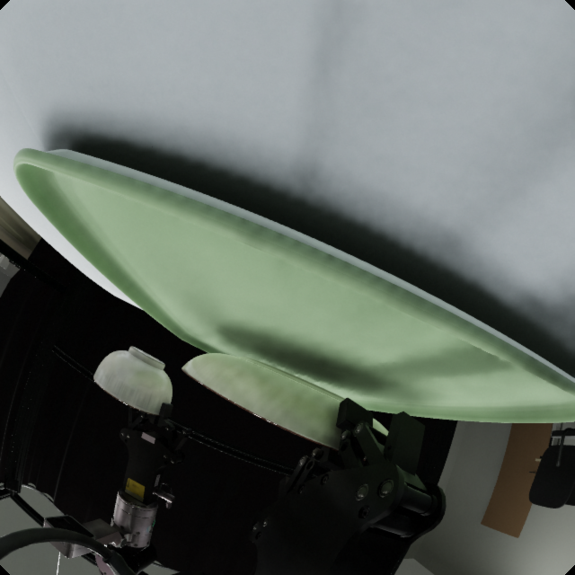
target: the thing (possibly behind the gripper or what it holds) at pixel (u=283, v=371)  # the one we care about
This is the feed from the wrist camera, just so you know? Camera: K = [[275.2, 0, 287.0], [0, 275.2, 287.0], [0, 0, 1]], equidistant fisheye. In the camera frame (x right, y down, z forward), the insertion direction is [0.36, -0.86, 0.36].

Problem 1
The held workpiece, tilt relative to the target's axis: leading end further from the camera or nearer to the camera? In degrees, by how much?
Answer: 2° further
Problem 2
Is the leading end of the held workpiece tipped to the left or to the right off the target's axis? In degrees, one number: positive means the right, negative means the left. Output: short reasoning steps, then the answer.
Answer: Leading end at (302, 387)
30 mm back along its center line: (286, 421)
If it were straight, that would be at (289, 422)
The difference has a component of 2.9 px to the left
At about 1.28 px/mm, that's 2.9 / 1.28 = 2.3 mm
Its back end leans asin(2.3 / 30) = 4° that way, so its leading end points to the right
Final answer: 4
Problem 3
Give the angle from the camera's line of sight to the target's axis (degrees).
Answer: 85
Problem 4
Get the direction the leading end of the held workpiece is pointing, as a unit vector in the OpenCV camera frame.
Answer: [0.43, -0.82, 0.38]
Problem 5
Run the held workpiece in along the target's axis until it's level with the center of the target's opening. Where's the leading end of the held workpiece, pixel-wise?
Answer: (305, 379)
